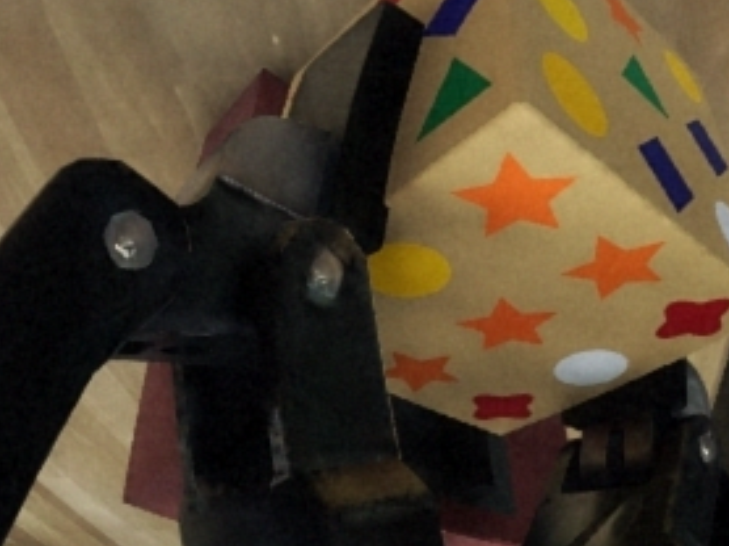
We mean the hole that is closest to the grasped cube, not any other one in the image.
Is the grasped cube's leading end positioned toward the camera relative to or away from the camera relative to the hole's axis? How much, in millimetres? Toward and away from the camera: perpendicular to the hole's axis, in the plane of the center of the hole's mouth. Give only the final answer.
toward, 10.9 mm
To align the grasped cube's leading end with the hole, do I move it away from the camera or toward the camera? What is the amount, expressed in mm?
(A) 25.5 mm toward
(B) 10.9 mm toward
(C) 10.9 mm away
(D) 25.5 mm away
C
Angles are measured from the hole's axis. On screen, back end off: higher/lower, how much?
Lower, 5°
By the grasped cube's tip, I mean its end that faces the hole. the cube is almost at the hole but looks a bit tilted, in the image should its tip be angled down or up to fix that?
its tip should be angled down.
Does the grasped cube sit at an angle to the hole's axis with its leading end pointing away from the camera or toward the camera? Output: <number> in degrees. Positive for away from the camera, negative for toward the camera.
6
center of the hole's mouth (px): [384, 336]
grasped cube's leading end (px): [390, 255]
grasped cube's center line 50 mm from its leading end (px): [607, 106]
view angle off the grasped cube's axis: 51°
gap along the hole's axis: 21.1 mm
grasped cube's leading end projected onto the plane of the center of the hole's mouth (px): [322, 310]
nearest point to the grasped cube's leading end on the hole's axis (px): [452, 285]
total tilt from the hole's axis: 8°
